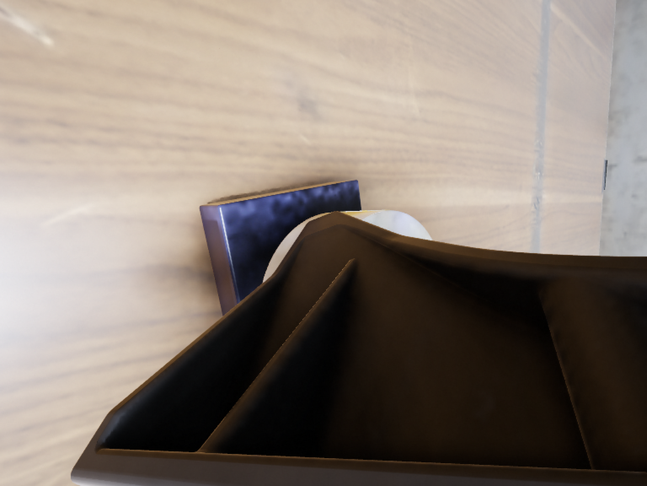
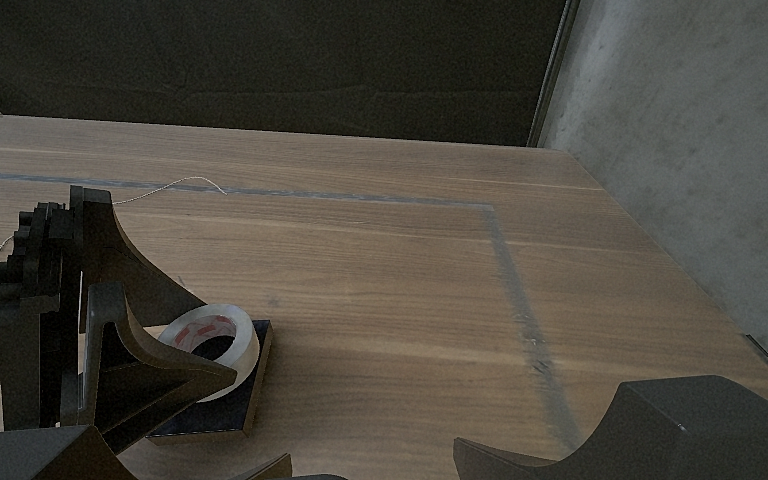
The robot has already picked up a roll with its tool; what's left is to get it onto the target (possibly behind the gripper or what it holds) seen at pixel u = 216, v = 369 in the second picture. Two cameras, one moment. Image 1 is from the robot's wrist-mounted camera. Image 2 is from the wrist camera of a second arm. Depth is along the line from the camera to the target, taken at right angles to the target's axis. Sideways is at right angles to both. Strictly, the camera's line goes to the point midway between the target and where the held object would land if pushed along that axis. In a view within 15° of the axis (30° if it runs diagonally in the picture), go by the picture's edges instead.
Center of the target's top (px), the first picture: (316, 302)
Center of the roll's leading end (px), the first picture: (333, 298)
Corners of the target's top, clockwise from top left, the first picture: (216, 204), (359, 178), (381, 367), (266, 446)
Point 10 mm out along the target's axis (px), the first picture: (332, 308)
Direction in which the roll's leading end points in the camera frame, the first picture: [-0.66, -0.04, 0.75]
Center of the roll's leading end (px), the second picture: (215, 358)
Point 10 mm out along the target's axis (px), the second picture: (212, 363)
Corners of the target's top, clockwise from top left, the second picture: (196, 322), (270, 318), (242, 430), (143, 438)
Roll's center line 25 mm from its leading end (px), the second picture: (205, 341)
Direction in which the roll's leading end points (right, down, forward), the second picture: [-0.08, 0.78, 0.62]
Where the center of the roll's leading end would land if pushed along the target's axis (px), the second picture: (219, 364)
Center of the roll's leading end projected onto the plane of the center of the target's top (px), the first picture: (317, 293)
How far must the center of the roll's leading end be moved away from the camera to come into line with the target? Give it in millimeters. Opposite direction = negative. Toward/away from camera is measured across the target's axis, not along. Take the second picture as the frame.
-1.9
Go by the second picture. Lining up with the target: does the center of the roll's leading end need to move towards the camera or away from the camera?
Towards
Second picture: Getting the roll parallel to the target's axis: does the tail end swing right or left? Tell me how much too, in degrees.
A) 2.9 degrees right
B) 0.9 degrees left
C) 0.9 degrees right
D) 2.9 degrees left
D
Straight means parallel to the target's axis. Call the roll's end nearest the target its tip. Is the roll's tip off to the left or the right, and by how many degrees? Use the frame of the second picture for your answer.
The left, 2.9°
